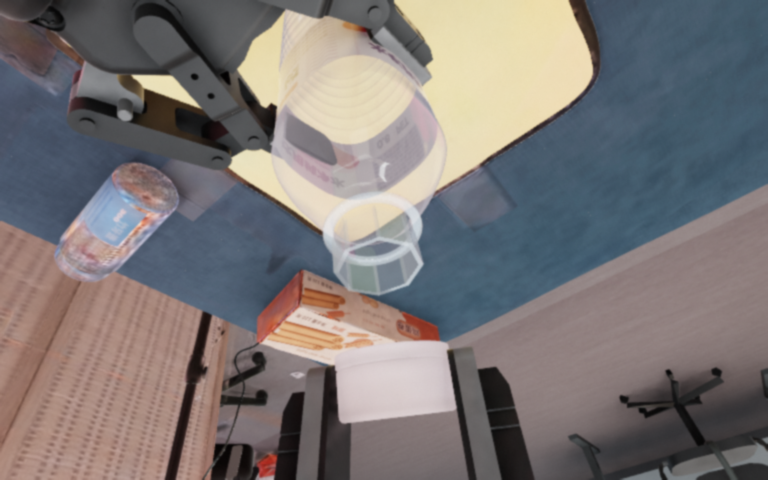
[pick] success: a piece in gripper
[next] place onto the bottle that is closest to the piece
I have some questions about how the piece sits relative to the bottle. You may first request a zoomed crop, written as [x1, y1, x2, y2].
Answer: [250, 170, 520, 440]
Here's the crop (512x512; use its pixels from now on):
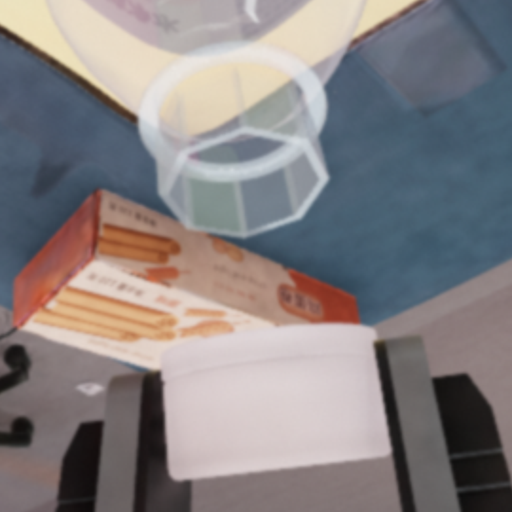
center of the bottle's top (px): [245, 186]
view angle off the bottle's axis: 50°
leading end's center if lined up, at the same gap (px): [262, 301]
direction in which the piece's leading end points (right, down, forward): [-0.11, -0.91, 0.39]
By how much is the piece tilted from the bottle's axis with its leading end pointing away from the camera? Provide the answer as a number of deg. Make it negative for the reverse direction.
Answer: -21
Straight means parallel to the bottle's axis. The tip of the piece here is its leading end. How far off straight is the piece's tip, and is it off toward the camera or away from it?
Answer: 21°, toward the camera
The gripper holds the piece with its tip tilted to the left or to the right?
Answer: The tip is tilted to the right.
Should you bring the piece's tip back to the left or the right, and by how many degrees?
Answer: The left, 2°
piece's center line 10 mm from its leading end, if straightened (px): [277, 408]
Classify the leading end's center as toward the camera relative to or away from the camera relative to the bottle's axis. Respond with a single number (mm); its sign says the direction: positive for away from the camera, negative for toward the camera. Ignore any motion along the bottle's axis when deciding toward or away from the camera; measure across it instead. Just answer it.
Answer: 12
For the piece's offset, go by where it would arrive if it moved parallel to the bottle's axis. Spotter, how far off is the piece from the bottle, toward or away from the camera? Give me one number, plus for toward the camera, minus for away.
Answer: -12 mm
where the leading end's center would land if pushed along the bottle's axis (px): [251, 233]
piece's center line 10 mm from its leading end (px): [276, 415]
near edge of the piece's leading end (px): [263, 327]
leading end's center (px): [268, 344]
